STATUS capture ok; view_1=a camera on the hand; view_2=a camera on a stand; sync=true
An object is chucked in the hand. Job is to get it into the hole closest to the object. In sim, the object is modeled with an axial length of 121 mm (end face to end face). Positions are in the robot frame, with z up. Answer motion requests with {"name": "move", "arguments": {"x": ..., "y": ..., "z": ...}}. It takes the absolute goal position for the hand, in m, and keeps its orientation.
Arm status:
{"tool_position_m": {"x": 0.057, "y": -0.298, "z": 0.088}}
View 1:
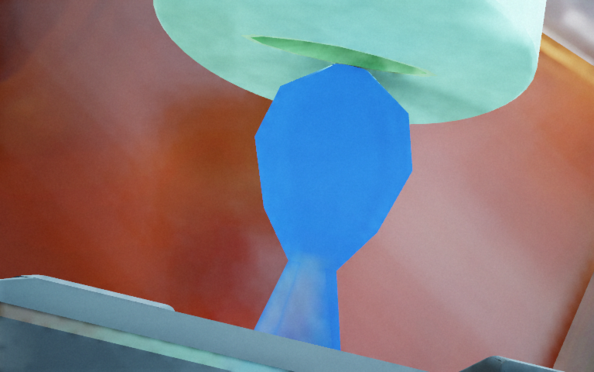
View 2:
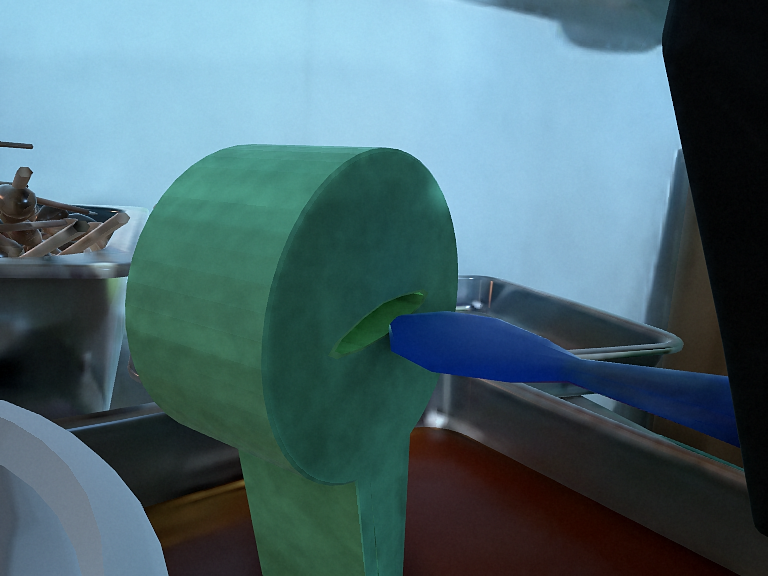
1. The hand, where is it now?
{"x": 0.057, "y": -0.298, "z": 0.088}
